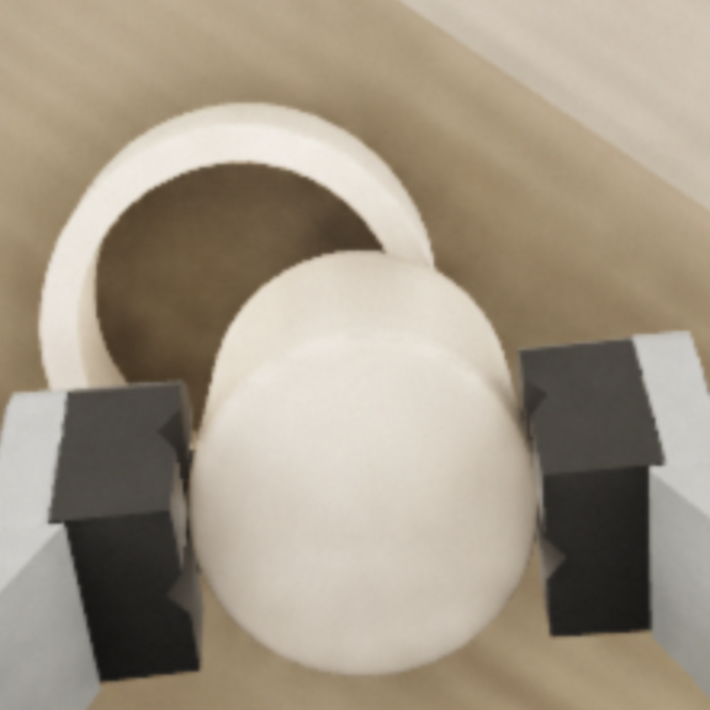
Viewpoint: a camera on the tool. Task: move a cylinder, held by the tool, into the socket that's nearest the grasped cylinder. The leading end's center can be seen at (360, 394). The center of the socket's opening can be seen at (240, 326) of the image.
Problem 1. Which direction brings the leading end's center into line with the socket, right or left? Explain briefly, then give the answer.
Leading end at (360, 394), socket at (240, 326)
Gap along the axis ≈ 3.0 mm
Pushed straight in, it lands at (360, 384)
Its miss has a component of 124.0 px right
Scale that way ≈ 10.02 px/mm
Offset = 124.0 / 10.02 = 12.4 mm
So: Left
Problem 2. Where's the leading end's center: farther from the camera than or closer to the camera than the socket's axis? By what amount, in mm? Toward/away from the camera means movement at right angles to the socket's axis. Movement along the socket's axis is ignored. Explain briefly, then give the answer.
Leading end at (360, 394), socket at (240, 326)
Gap along the axis ≈ 3.0 mm
Pushed straight in, it lands at (360, 384)
Its miss has a component of 50.2 px farther from the camera
Scale that way ≈ 9.82 px/mm
Offset = 50.2 / 9.82 = 5.1 mm
So: 5.1 mm farther
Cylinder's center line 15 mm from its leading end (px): (362, 448)
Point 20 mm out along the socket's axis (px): (227, 390)
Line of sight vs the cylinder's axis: 19 degrees
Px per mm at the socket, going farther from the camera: 9.8
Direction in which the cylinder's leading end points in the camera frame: [-0.01, -0.08, 1.00]
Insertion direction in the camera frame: [-0.01, -0.08, 1.00]
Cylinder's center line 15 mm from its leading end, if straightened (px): (363, 447)
